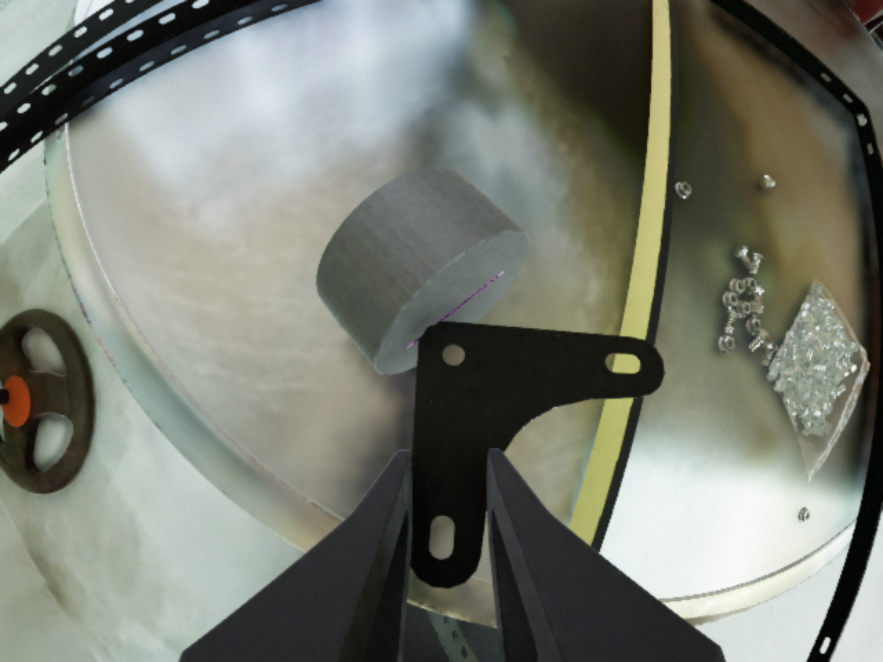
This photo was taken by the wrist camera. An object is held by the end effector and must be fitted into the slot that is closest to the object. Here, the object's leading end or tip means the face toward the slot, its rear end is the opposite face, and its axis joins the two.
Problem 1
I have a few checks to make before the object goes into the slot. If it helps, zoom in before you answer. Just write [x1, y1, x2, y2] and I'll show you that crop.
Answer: [210, 190, 660, 640]
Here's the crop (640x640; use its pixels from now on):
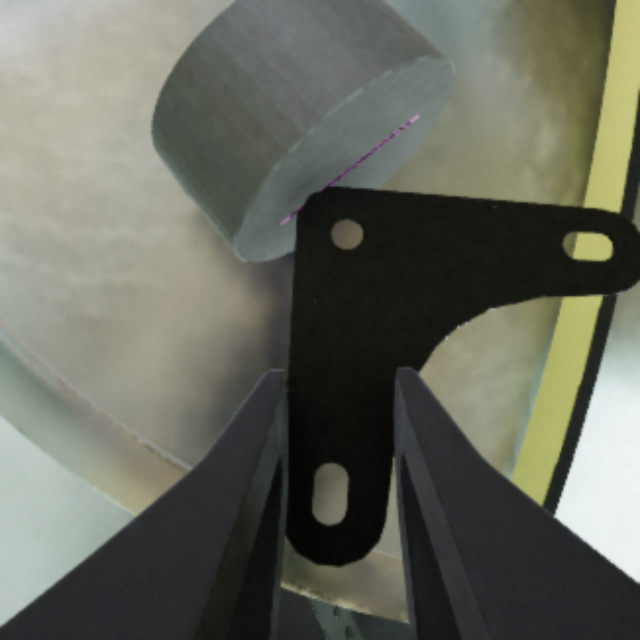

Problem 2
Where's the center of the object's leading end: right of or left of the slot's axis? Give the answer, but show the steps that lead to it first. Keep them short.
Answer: Leading end at (309, 195), slot at (352, 167)
Gap along the axis ≈ 3.0 mm
Pushed straight in, it lands at (300, 184)
Its miss has a component of 49.6 px left
Scale that way ≈ 4.6 px/mm
Offset = 49.6 / 4.6 = 10.8 mm
Final answer: left

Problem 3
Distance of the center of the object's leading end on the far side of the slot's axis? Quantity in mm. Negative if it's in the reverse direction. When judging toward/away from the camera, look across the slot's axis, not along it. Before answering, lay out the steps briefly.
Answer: Leading end at (309, 195), slot at (352, 167)
Gap along the axis ≈ 3.0 mm
Pushed straight in, it lands at (300, 184)
Its miss has a component of 21.2 px toward the camera
Scale that way ≈ 1.41 px/mm
Offset = 21.2 / 1.41 = 15.0 mm
Final answer: -15.0

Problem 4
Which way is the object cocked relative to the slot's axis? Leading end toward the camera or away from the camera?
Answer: away

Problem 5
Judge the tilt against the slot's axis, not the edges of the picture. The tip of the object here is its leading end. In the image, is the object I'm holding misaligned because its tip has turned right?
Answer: No

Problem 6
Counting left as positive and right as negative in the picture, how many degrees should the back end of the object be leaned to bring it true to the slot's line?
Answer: 2°
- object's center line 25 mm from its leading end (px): (393, 283)
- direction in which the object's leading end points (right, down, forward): [-0.66, -0.69, 0.31]
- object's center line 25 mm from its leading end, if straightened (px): (390, 286)
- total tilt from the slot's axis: 3 degrees
